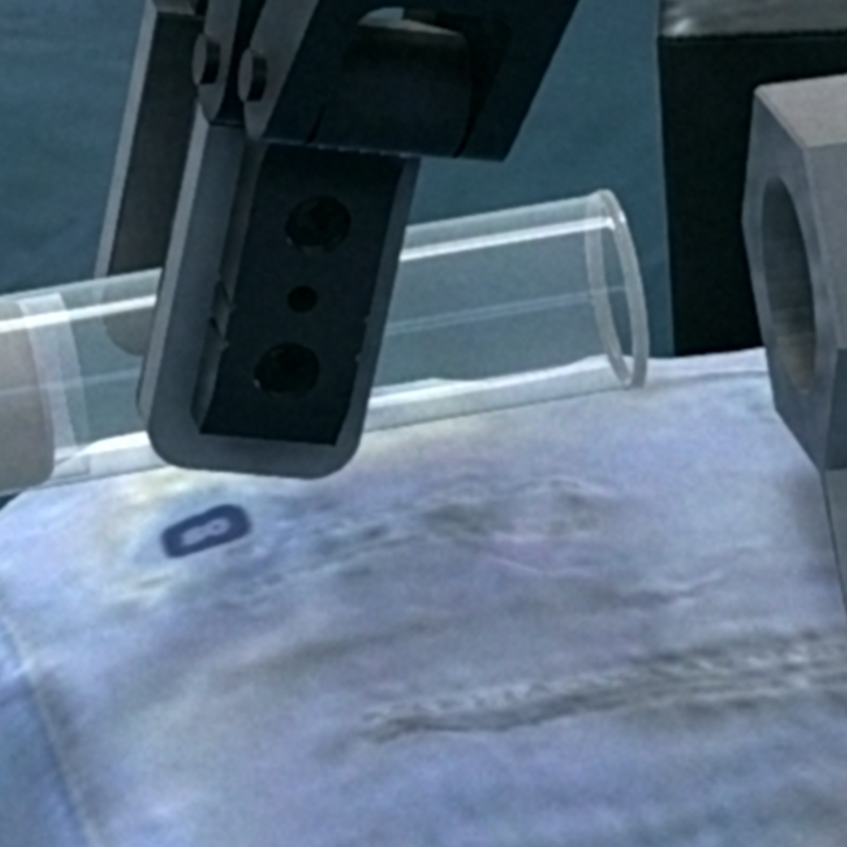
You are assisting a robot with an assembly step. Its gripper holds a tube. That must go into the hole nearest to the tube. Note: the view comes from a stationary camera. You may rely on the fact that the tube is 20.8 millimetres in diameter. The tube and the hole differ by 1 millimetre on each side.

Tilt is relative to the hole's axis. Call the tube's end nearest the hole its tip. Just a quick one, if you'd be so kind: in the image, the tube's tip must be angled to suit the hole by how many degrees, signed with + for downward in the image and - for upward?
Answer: +2.0°
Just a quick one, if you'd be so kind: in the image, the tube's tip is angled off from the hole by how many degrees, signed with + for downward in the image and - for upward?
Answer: -2.0°
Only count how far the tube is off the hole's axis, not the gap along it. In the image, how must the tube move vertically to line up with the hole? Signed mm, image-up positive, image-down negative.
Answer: -1.6 mm
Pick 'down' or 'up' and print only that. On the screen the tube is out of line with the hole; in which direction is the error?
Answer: up
